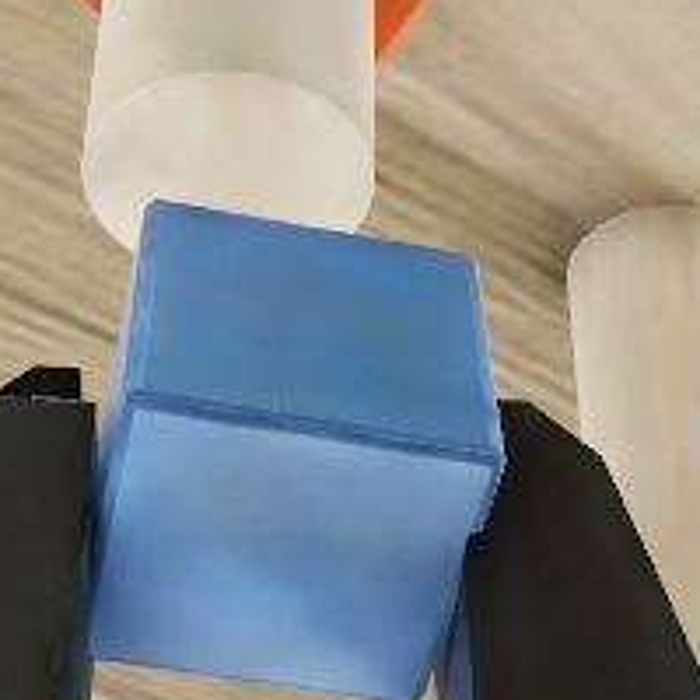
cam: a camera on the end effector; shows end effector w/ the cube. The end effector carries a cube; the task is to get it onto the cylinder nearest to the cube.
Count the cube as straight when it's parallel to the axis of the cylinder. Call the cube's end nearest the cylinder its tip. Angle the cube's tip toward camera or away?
toward
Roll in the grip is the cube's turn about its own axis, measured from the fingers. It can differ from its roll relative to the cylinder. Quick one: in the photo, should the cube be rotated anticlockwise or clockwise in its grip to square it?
It should be rotated anticlockwise in its grip.
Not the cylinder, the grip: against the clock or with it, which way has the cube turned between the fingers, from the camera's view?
with
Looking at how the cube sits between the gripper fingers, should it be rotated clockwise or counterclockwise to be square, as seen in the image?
Counterclockwise
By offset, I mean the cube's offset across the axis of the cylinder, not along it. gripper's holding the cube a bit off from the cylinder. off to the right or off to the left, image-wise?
to the right
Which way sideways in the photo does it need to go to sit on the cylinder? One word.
left
